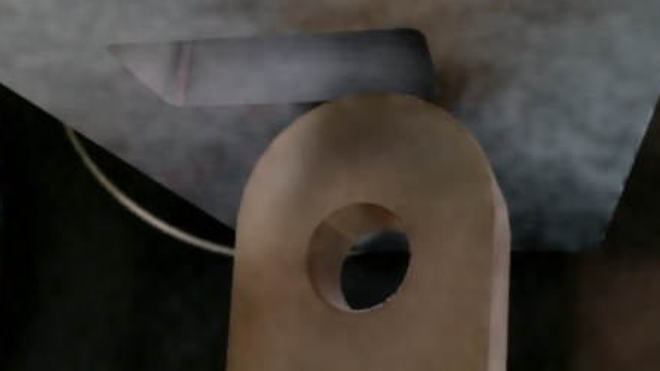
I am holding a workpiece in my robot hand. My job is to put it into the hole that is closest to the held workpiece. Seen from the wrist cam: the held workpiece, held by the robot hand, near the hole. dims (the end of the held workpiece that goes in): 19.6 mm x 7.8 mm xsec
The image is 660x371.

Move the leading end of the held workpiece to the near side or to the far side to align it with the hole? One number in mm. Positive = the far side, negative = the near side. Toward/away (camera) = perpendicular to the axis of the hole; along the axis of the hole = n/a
-4.1
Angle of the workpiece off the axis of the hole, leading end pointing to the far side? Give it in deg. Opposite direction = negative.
1
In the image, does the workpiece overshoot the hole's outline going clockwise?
No.
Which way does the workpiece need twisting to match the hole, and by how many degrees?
Clockwise, 5°
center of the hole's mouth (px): (280, 72)
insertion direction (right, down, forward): [0.04, -0.94, 0.34]
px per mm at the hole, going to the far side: 5.9
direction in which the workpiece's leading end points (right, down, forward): [0.04, -0.93, 0.35]
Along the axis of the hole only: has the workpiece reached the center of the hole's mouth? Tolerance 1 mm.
yes
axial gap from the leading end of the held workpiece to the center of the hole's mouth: 0.6 mm
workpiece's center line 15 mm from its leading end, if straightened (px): (371, 298)
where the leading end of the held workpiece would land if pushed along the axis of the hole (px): (381, 102)
